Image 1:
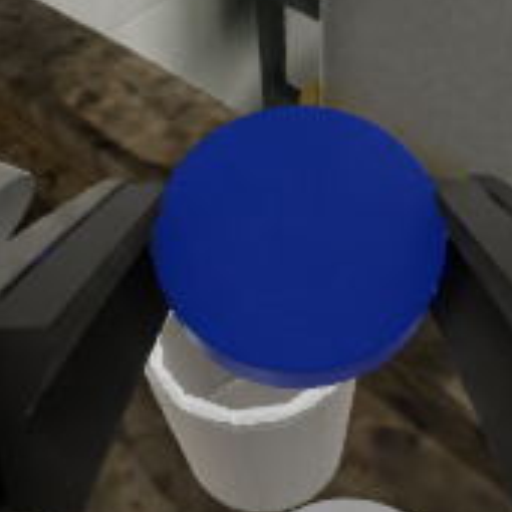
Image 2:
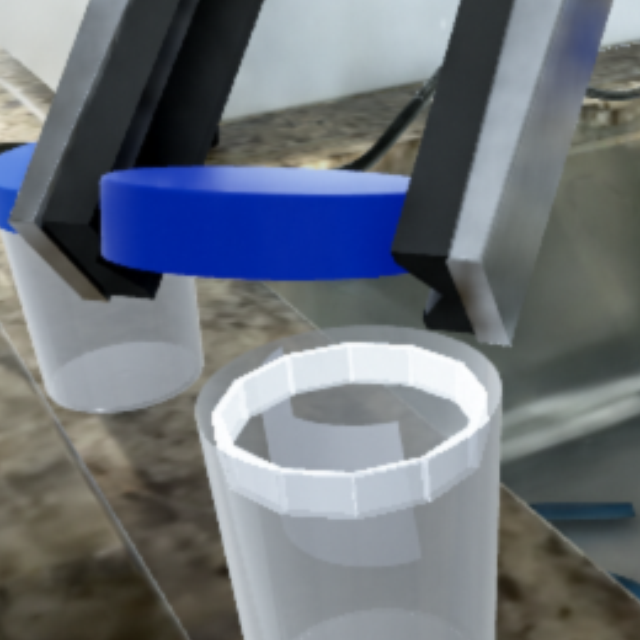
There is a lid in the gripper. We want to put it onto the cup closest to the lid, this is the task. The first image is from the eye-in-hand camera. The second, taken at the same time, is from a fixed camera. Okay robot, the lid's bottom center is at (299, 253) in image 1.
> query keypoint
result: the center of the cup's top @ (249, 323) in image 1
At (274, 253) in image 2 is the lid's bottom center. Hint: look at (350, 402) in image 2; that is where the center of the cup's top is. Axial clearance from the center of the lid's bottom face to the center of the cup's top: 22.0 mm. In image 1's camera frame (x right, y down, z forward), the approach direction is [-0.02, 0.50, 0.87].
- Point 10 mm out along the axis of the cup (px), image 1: (245, 292)
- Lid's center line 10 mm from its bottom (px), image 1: (298, 228)
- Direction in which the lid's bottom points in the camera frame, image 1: [-0.03, 0.26, 0.97]
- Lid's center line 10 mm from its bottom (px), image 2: (274, 180)
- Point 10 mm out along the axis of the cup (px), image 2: (344, 340)
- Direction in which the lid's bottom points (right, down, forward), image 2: [-0.04, 0.97, 0.24]
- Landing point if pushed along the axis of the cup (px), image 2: (290, 392)
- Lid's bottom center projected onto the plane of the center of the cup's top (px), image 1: (300, 325)
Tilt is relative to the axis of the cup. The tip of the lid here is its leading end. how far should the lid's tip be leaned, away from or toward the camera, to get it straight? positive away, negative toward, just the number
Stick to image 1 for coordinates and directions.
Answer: -15°
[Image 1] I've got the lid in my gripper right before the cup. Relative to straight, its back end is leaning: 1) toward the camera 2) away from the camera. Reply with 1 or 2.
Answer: 1
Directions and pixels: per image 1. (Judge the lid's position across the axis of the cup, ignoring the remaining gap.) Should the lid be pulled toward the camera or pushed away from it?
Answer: pushed
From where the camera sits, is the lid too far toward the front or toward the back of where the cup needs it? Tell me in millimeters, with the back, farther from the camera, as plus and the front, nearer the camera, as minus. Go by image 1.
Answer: -1.5 mm
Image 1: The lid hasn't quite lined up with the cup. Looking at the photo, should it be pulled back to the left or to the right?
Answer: It should be pulled back to the left.
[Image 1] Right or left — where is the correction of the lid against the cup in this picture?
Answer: Left
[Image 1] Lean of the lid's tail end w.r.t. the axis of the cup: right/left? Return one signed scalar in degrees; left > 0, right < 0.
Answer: 1
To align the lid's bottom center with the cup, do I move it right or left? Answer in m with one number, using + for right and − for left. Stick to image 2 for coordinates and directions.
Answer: 0.0084
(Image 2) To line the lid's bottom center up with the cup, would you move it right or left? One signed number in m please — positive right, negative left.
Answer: 0.0084
